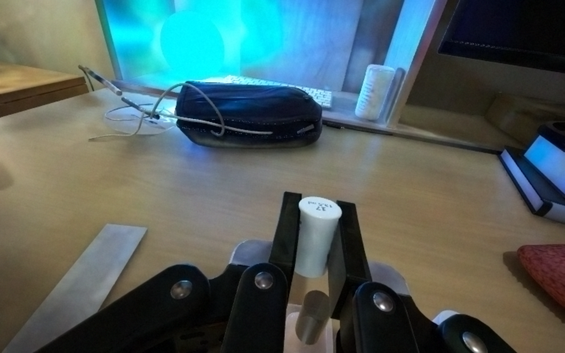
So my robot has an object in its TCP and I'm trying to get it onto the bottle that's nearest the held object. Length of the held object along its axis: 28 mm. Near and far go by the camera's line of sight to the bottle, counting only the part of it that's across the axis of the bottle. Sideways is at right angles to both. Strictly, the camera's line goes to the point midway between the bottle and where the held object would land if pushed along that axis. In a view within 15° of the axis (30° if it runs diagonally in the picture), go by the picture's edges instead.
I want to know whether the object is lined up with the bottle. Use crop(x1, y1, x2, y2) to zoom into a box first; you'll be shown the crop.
crop(210, 173, 390, 353)
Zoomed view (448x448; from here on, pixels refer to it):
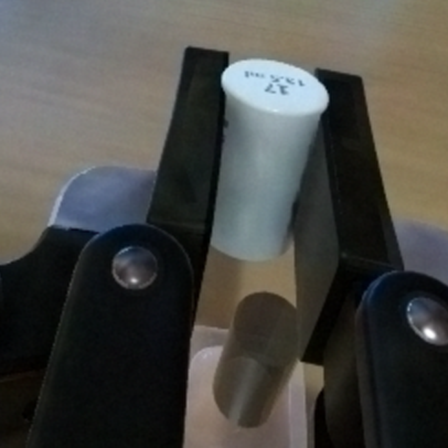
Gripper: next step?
Swing the object's top 4° right and 12° closer to the camera, pivoting on its bottom. Shift the object 9.6 mm right and 4.5 mm closer to the camera. Then guide it straight on.
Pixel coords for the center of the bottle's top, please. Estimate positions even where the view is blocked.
(269, 327)
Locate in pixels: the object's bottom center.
(244, 223)
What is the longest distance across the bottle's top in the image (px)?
81 px
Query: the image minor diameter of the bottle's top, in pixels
67 px
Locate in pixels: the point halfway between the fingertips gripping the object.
(261, 104)
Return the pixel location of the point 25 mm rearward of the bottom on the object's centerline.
(272, 96)
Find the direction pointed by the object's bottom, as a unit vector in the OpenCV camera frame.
[-0.14, 0.92, 0.36]
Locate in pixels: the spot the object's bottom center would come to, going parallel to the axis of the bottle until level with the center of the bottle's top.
(227, 282)
